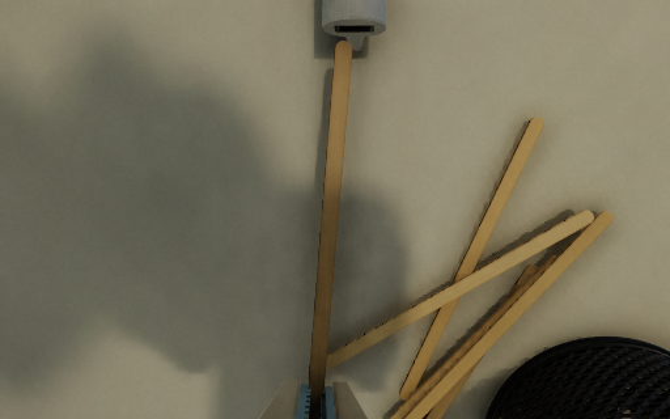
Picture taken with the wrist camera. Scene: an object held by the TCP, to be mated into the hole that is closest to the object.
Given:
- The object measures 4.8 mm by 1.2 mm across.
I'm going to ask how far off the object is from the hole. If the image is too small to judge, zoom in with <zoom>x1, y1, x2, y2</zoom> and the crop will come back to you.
<zoom>260, 0, 400, 140</zoom>
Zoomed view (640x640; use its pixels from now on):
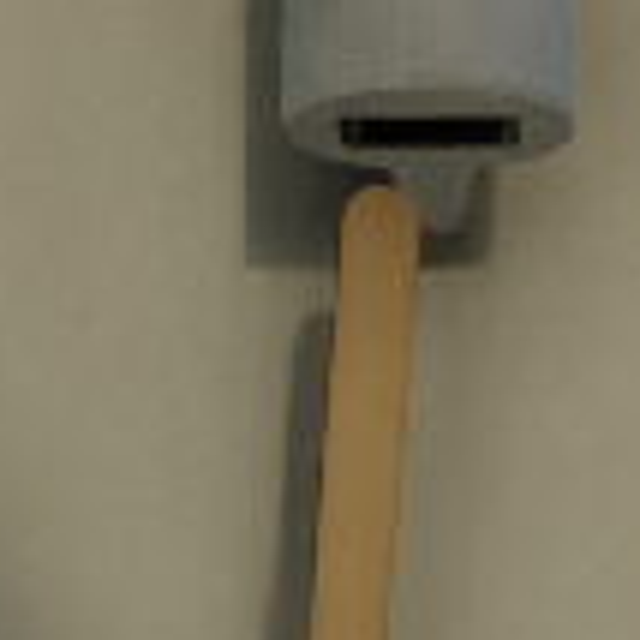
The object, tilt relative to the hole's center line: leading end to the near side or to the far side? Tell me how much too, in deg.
far side, 4°
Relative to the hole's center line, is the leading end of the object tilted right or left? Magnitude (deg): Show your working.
Leading end at (383, 188)
20 mm back along its center line: (355, 532)
If it were straight, that would be at (376, 536)
The difference has a component of 21.3 px left
At about 16.55 px/mm, that's 21.3 / 16.55 = 1.3 mm
Its back end leans asin(1.3 / 20) = 4° that way, so its leading end points right
Answer: right, 4°
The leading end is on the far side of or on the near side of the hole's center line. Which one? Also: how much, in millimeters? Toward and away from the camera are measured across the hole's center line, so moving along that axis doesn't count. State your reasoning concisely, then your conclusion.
Leading end at (383, 188), hole at (429, 132)
Gap along the axis ≈ 3.0 mm
Pushed straight in, it lands at (384, 134)
Its miss has a component of 2.9 px to the far side
Scale that way ≈ 4.94 px/mm
Offset = 2.9 / 4.94 = 0.6 mm
Answer: far side, 0.6 mm
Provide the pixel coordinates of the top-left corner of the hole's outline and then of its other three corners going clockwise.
(352, 119), (505, 119), (503, 144), (357, 144)
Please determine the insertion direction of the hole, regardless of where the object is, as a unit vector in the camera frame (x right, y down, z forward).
[0.02, -0.99, -0.16]
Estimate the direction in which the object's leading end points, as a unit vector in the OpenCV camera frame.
[0.08, -0.99, -0.09]
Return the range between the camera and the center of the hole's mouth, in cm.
11.5 cm
